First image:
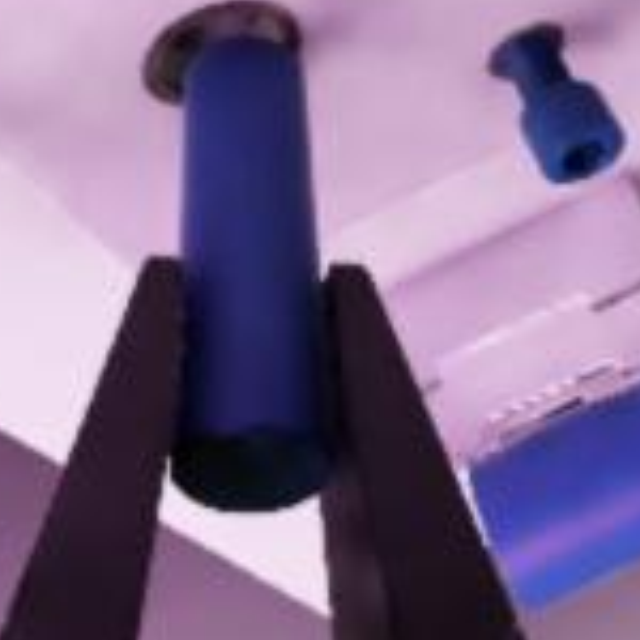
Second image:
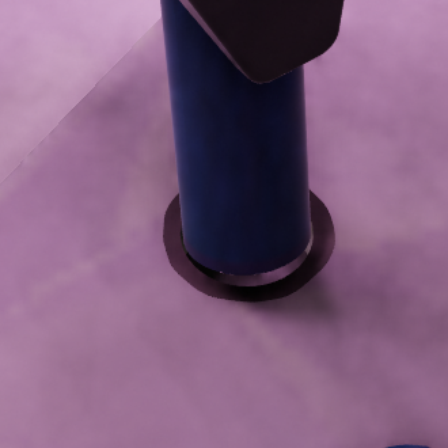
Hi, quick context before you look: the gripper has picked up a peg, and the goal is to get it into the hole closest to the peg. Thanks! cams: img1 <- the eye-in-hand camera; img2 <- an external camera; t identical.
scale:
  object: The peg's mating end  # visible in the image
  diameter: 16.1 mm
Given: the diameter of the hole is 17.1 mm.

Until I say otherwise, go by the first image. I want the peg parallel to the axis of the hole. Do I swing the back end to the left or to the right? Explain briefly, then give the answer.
Leading end at (245, 76)
30 mm back along its center line: (250, 286)
If it were straight, that would be at (311, 292)
The difference has a component of 56.6 px to the left
At about 9.05 px/mm, that's 56.6 / 9.05 = 6.3 mm
Its back end leans asin(6.3 / 30) = 12° that way, so its leading end points to the right
Answer: Right
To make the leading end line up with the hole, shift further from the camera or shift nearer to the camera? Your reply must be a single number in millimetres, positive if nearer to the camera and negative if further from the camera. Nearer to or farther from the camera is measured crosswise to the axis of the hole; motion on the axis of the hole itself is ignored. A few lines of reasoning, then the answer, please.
The first image: leading end at (245, 76), hole at (222, 56)
The second image: leading end at (247, 236), hole at (246, 231)
Let g be the gap along the axis, d the offset away from the first image's camera, and s the offset to the right in the first image
s ≈ 2.1 mm
In the first image it looks 3.3 mm out along the axis: 0.81 g + 0.59 d = 3.3
In the second image it looks -0.6 mm out along the axis: 0.62 g - 0.56 d - 0.55 s = -0.6
Solving: g = 2.7 mm, d = 1.9 mm
Answer: 1.9
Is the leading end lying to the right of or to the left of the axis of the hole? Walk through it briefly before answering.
Leading end at (245, 76), hole at (222, 56)
Gap along the axis ≈ 2.6 mm
Pushed straight in, it lands at (240, 60)
Its miss has a component of 15.6 px to the right
Scale that way ≈ 7.5 px/mm
Offset = 15.6 / 7.5 = 2.1 mm
Answer: Right
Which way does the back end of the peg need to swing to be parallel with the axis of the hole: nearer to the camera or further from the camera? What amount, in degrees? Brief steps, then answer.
If it were straight, the peg would be seen about 55° from end-on
It's seen about 48° from end-on
Its back end leans 55 - 48 = 7° nearer to the camera, so its leading end points further from the camera
Answer: Further, 7°
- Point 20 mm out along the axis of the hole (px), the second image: (246, 125)
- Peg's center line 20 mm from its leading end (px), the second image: (237, 102)
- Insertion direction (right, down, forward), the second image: [0.03, 0.73, 0.68]
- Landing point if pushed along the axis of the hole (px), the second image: (247, 250)
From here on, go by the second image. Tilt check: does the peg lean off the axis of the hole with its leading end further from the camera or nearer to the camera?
Nearer
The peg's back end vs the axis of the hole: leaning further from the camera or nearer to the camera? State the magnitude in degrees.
Further, 14°
